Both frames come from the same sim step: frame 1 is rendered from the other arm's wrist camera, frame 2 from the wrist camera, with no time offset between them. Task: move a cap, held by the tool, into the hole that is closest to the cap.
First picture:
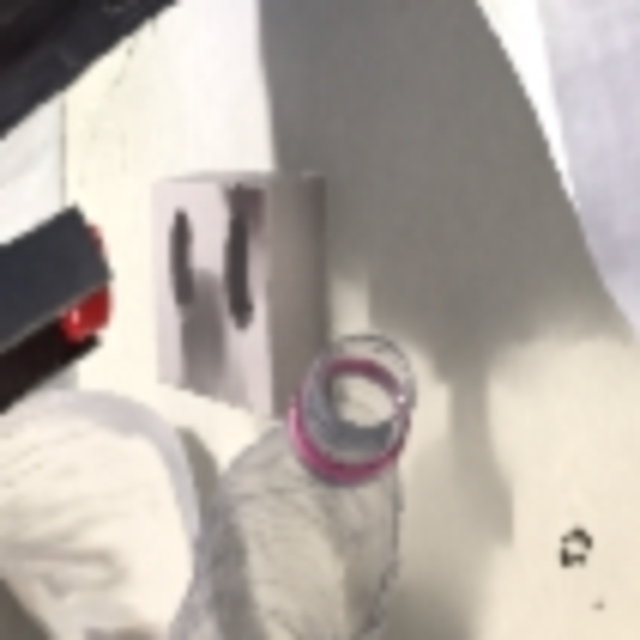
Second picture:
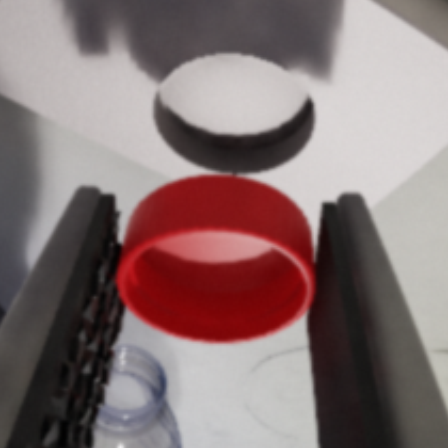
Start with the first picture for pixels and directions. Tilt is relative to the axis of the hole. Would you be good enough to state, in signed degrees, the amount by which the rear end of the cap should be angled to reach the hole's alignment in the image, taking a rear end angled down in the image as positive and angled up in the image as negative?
-6°
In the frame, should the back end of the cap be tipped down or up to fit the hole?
up
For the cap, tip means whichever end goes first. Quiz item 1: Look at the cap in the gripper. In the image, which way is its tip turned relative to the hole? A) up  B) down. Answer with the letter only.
A
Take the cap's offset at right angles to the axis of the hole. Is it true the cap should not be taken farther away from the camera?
Yes
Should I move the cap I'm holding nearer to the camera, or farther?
I should move it nearer.
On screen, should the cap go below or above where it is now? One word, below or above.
below
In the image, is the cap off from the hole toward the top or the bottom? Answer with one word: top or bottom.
top
